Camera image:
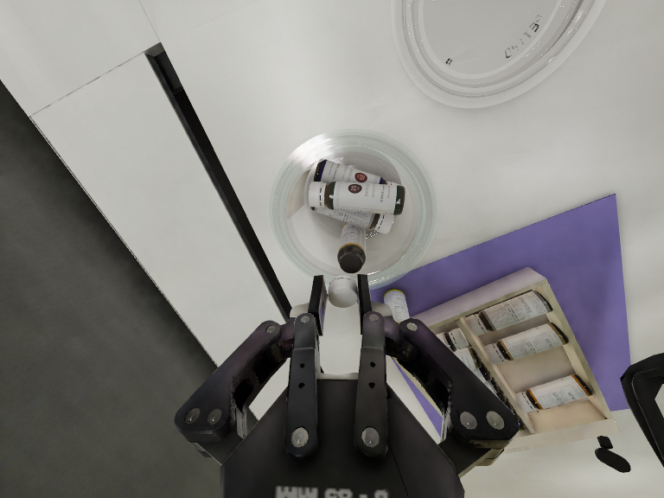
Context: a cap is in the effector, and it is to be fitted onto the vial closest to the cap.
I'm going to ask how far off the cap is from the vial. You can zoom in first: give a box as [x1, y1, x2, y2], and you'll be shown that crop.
[300, 220, 400, 320]
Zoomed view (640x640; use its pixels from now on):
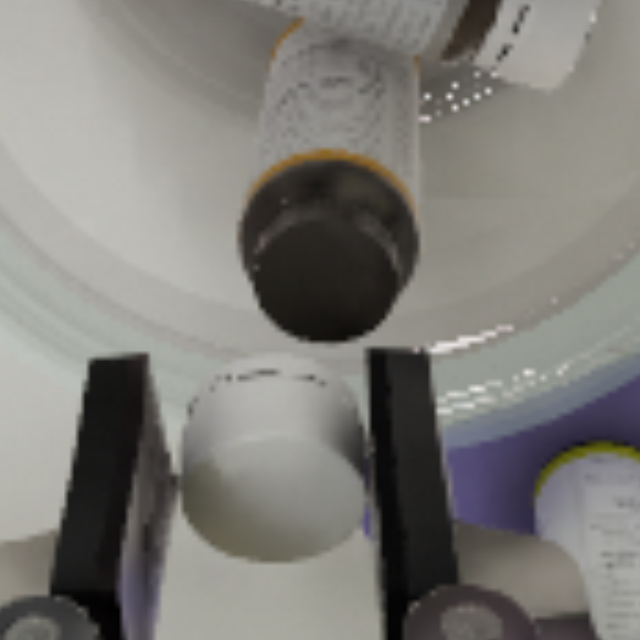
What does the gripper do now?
Swing the cap's rear end 5 degrees left and 9 degrees closer to the camera, pivoting on its leading end. Shift the cap 0.4 cm right and 0.9 cm closer to the camera. Then push it straight on.
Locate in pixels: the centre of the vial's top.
(324, 283)
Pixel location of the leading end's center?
(273, 417)
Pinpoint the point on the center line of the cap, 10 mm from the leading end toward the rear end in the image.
(273, 480)
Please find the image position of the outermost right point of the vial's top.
(397, 292)
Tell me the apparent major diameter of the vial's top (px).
145 px
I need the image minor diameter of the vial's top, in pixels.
123 px
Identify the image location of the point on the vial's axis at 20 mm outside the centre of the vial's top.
(316, 372)
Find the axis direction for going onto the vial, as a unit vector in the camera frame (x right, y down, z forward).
[0.12, -0.46, 0.88]
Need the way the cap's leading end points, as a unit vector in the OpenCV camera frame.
[0.03, -0.59, 0.81]
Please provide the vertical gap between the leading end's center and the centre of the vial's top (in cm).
1.7 cm
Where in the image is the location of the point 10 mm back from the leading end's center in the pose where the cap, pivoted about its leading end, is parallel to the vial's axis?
(266, 469)
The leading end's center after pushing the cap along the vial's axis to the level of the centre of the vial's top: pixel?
(283, 340)
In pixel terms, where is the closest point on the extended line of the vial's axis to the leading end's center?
(317, 357)
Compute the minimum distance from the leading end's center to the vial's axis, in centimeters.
1.0 cm
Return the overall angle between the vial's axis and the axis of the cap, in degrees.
10 degrees
